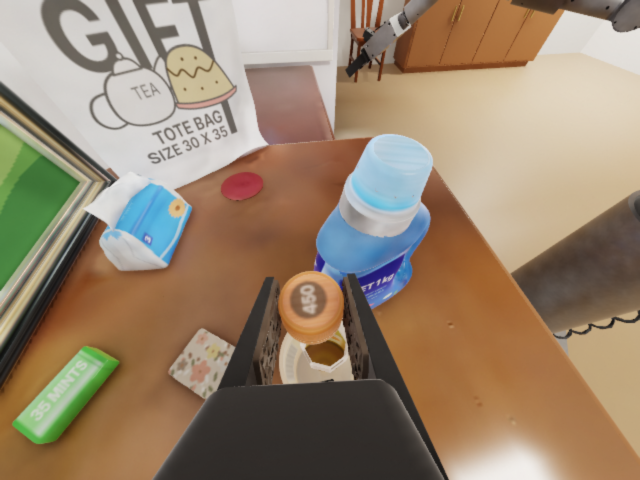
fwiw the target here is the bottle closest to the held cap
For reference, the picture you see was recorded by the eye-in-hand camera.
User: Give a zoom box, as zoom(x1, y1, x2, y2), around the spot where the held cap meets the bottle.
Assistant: zoom(230, 230, 380, 380)
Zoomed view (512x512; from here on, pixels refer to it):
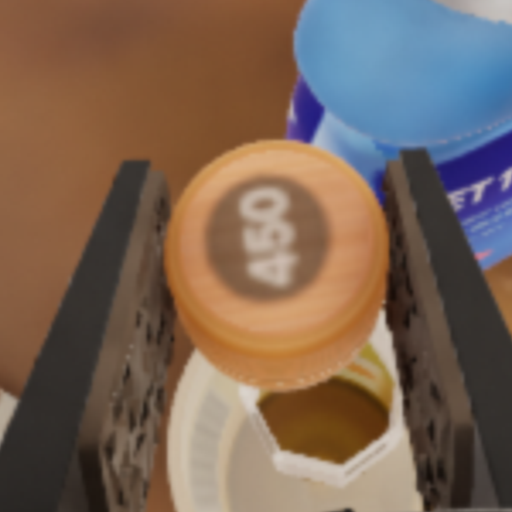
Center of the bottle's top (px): (326, 376)
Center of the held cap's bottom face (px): (281, 280)
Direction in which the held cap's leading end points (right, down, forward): [0.01, 0.59, 0.80]
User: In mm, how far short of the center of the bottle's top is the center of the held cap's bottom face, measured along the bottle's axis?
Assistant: Can't tell exactly when looking along the axis: roughly 0 to 8 mm. A side view would help.
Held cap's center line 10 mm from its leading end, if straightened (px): (278, 258)
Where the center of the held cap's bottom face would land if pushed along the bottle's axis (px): (282, 289)
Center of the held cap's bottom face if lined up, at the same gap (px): (327, 370)
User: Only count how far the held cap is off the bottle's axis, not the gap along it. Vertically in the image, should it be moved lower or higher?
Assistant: Lower
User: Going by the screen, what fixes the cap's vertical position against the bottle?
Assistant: Bring it lower
